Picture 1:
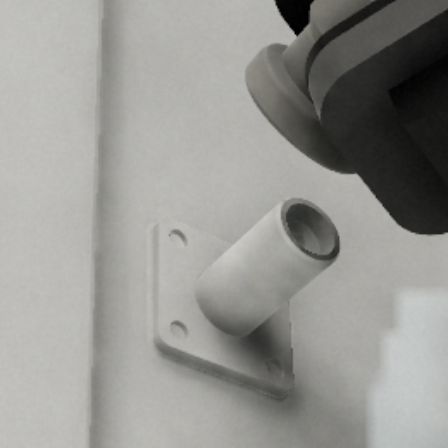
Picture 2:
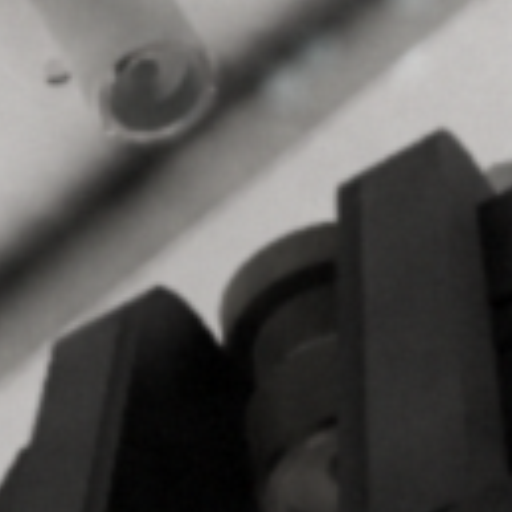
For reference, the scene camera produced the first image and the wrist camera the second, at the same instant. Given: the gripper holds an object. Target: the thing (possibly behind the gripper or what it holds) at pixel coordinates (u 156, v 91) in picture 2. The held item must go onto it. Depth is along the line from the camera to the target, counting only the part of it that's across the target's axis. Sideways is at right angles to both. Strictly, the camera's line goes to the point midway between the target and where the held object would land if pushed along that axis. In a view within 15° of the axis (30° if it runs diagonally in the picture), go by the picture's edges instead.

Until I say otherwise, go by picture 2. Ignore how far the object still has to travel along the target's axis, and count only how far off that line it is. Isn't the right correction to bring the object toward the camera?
Yes

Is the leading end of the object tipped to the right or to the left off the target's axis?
Right

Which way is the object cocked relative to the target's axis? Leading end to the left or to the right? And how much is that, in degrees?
Right, 15 degrees
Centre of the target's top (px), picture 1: (310, 228)
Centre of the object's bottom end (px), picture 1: (301, 120)
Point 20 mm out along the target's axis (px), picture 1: (437, 117)
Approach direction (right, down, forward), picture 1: [-0.54, 0.55, 0.64]
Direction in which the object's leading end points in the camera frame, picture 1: [-0.62, 0.68, 0.40]
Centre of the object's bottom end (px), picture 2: (336, 300)
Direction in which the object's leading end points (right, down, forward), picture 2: [-0.14, -0.71, 0.69]
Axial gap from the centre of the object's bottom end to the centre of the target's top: 13.2 mm
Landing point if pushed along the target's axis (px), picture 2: (255, 173)
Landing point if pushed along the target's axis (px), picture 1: (222, 196)

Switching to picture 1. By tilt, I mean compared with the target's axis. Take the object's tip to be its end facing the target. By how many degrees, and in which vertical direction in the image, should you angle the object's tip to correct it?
3° up

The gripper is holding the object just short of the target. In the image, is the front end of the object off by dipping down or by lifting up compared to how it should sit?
down

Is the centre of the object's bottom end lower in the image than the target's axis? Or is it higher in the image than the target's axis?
Higher

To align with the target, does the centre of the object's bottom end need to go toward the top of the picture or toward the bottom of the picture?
Down
